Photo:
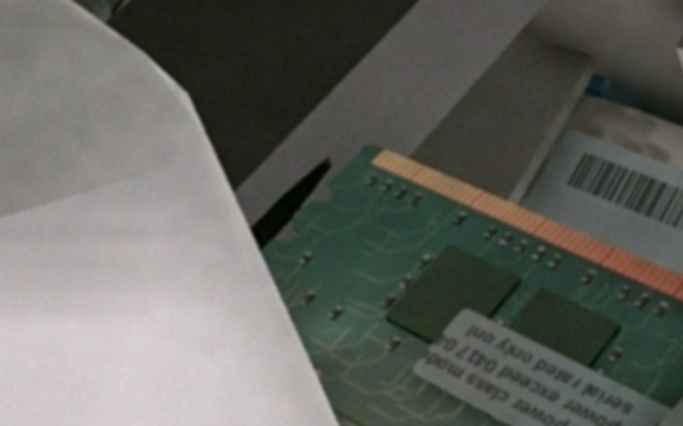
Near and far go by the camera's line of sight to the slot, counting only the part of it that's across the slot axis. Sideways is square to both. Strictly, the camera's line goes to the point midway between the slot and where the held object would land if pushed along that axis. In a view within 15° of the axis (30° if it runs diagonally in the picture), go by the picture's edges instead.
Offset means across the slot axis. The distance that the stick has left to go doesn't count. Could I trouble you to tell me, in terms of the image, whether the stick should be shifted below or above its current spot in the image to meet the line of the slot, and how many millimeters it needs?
Below, 3 mm
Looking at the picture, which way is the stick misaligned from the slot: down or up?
Up
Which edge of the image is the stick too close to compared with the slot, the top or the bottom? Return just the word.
top
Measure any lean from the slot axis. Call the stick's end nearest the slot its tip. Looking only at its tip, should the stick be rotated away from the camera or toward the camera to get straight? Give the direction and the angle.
Toward the camera, 4°
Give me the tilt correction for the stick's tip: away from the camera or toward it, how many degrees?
Toward the camera, 4°
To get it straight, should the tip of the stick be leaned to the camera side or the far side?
Lean it 4° to the camera side.
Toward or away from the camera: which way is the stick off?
Toward the camera
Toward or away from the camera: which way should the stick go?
Away from the camera
